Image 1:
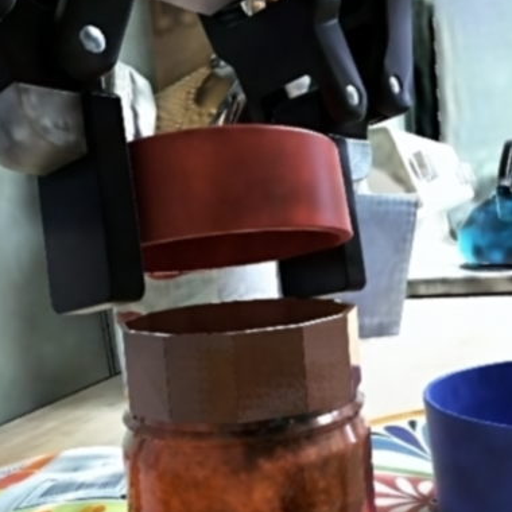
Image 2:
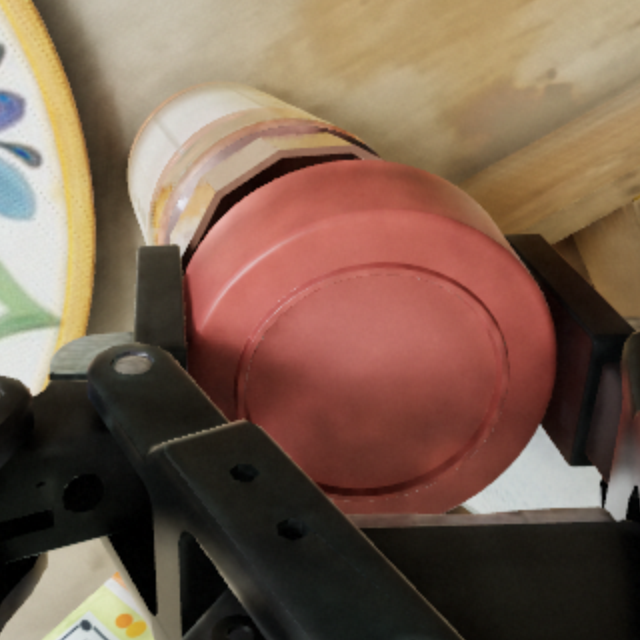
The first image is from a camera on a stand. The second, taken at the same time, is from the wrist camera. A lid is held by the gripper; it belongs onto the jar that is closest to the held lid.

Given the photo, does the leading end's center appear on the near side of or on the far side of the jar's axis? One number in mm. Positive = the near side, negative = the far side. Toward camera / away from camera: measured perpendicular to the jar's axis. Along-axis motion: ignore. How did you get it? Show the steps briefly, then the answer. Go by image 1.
Image 1: leading end at [218, 254], jar at [237, 313]
Image 2: leading end at [345, 322], jar at [319, 283]
Let g be the gap along the axis, d the offset away from image 1's camera, and s the offset to the right in image 1
s ≈ -2.8 mm
In image 1 it looks 12.7 mm out along the axis: 0.99 g + 0.14 d = 12.7
In image 2 it looks 1.4 mm across the axis (down is positive): 0.99 d + 0.11 s = 1.4
Solving: g = 12.6 mm, d = 1.7 mm
So: -1.7
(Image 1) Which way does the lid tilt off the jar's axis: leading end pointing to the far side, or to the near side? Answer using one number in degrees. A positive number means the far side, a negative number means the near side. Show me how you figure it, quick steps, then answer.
If it were straight, the lid would be seen about 87° from end-on
It's seen about 98° from end-on
Its tail end leans 98 - 87 = 11° to the far side, so its leading end points to the near side
So: -11
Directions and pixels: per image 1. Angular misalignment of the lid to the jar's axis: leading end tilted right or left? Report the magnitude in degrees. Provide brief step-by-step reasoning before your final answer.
Leading end at [218, 254]
20 mm back along its center line: [208, 161]
If it were straight, that would be at [210, 157]
The difference has a component of 2.7 px left
At about 4.79 px/mm, that's 2.7 / 4.79 = 0.6 mm
Its tail end leans asin(0.6 / 20) = 2° that way, so its leading end points right
So: Right, 2°
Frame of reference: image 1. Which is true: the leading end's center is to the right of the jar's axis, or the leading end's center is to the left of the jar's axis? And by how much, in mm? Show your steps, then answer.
Leading end at [218, 254], jar at [237, 313]
Gap along the axis ≈ 12.5 mm
Pushed straight on, it lands at [224, 313]
Its miss has a component of 13.2 px left
Scale that way ≈ 4.76 px/mm
Offset = 13.2 / 4.76 = 2.8 mm
So: Left, 2.8 mm
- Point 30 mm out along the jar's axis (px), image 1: [224, 168]
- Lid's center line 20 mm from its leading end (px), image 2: [372, 387]
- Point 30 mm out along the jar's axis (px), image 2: [376, 339]
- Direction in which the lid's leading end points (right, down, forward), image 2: [0.00, -0.39, 0.92]
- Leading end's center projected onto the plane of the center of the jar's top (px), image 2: [324, 299]
